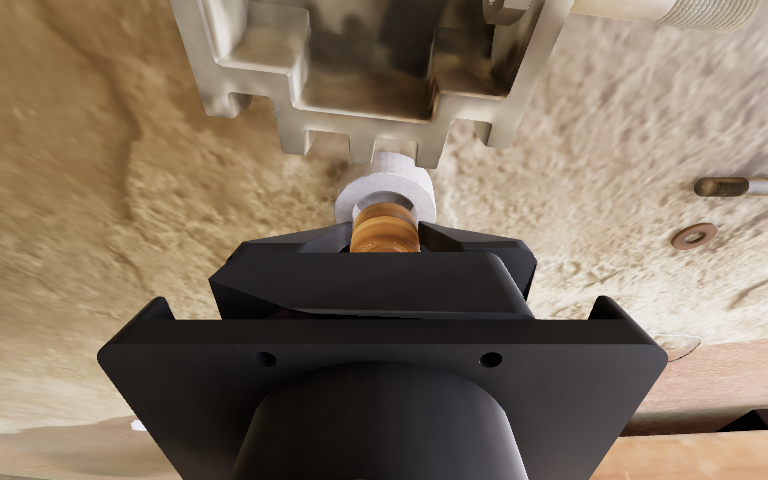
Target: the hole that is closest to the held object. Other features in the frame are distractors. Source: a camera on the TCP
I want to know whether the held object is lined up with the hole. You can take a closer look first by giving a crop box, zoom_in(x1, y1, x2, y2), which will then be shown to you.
zoom_in(300, 160, 440, 300)
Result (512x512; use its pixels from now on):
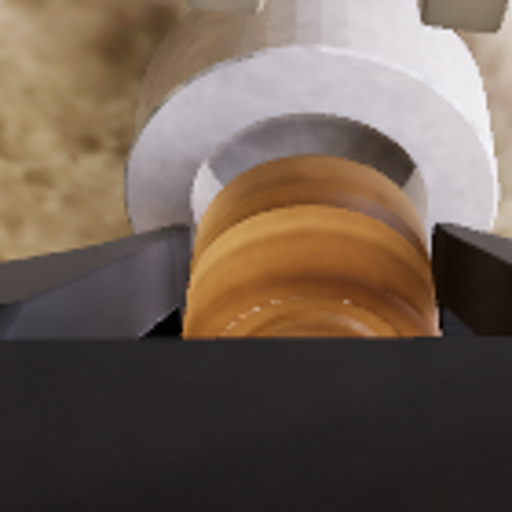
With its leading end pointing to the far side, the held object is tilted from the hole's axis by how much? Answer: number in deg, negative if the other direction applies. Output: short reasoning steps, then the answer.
If it were straight, the held object would be seen about 43° from end-on
It's seen about 38° from end-on
Its tail end leans 43 - 38 = 5° to the near side, so its leading end points to the far side
=> 5
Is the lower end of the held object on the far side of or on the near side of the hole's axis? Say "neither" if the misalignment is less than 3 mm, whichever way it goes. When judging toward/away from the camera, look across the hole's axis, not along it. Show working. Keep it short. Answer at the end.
Leading end at [311, 246], hole at [309, 208]
Gap along the axis ≈ 5.9 mm
Pushed straight in, it lands at [312, 218]
Its miss has a component of 10.0 px to the far side
Scale that way ≈ 5.07 px/mm
Offset = 10.0 / 5.07 = 2.0 mm
=> neither
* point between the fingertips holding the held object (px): [311, 267]
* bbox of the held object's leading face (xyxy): [196, 150, 425, 329]
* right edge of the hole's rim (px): [427, 212]
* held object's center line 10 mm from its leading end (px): [311, 291]
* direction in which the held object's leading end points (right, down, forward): [0.00, -0.66, 0.76]
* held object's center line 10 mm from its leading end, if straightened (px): [309, 295]
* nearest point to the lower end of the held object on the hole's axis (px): [309, 236]
